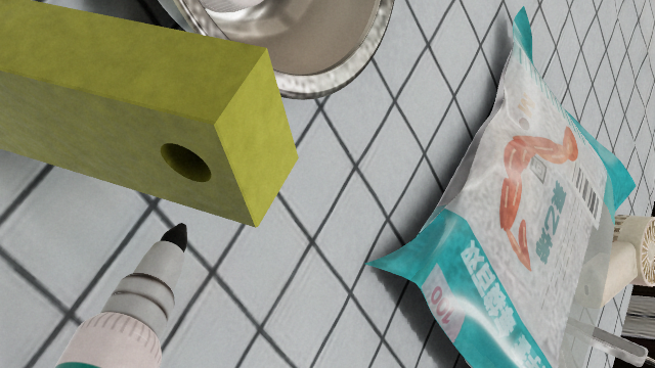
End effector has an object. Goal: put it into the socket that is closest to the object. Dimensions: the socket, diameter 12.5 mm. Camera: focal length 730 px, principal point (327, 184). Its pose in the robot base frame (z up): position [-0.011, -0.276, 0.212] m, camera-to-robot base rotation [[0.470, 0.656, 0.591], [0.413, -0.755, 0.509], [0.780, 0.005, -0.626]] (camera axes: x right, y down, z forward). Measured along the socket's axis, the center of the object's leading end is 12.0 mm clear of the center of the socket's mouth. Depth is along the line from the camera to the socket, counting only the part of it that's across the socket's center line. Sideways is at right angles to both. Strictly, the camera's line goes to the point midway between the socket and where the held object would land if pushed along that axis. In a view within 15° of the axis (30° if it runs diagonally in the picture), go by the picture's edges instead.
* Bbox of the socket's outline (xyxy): [160, 143, 211, 182]
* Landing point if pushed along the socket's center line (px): (211, 182)

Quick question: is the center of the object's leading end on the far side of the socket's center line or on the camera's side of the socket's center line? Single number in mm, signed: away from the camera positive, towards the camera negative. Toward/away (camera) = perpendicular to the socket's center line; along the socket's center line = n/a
+1.0

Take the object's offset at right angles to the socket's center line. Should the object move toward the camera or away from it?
toward

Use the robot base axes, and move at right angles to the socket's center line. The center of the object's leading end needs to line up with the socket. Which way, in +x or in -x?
-x

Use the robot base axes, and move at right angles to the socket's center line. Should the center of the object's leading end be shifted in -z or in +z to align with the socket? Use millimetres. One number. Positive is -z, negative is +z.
+2.9

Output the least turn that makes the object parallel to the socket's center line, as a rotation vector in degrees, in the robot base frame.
[17, 0, 6]
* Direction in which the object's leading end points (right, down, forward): [0.22, -0.65, 0.72]
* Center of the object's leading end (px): (183, 225)

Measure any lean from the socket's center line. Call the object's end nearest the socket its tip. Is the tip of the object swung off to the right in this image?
No.

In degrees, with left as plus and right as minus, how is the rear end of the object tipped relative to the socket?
-4°

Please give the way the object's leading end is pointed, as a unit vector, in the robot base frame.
[0.10, 0.95, -0.28]

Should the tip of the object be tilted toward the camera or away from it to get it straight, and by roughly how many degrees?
Toward the camera, 17°

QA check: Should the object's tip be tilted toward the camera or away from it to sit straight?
The tip should be tilted 17° toward the camera.
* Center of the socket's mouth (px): (185, 163)
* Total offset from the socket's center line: 6.9 mm
